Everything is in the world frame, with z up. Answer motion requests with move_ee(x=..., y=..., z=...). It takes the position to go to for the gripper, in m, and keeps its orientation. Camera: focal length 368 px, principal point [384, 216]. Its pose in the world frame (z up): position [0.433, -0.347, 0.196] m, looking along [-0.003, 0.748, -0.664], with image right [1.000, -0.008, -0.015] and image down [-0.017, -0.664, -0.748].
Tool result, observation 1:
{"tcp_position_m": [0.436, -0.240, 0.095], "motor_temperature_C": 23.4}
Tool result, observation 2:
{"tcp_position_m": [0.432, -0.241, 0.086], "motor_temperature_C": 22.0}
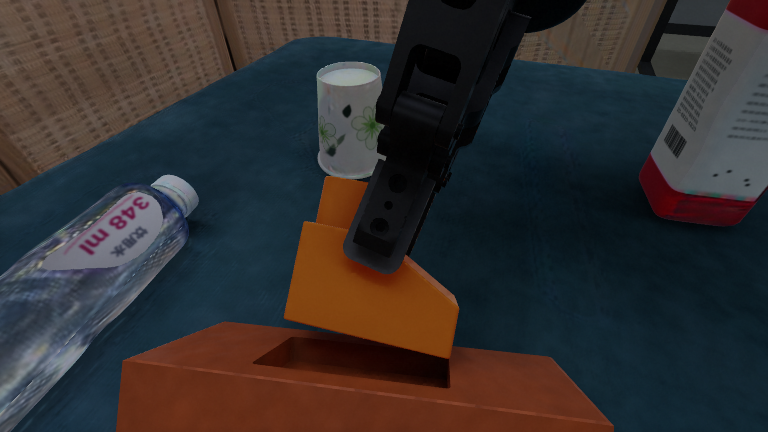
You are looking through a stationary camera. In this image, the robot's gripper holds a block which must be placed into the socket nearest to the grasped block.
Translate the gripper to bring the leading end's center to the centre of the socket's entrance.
move_ee(x=0.428, y=-0.257, z=0.092)
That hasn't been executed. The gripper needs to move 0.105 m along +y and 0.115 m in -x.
move_ee(x=0.317, y=-0.136, z=0.086)
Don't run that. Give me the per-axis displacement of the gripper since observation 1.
[-0.004, -0.001, -0.009]
